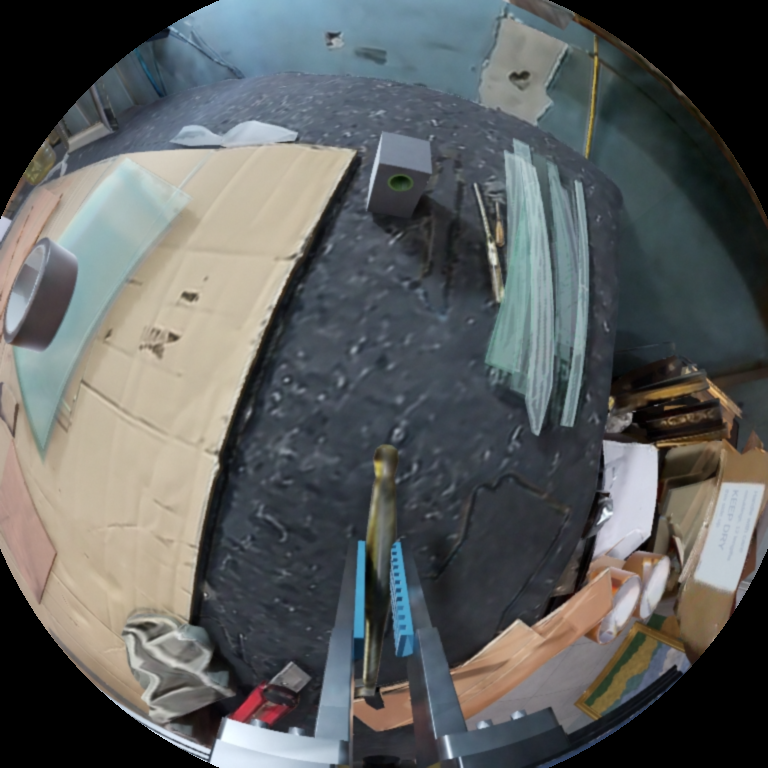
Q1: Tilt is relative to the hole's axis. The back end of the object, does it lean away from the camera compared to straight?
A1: No
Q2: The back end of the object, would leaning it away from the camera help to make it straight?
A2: Yes
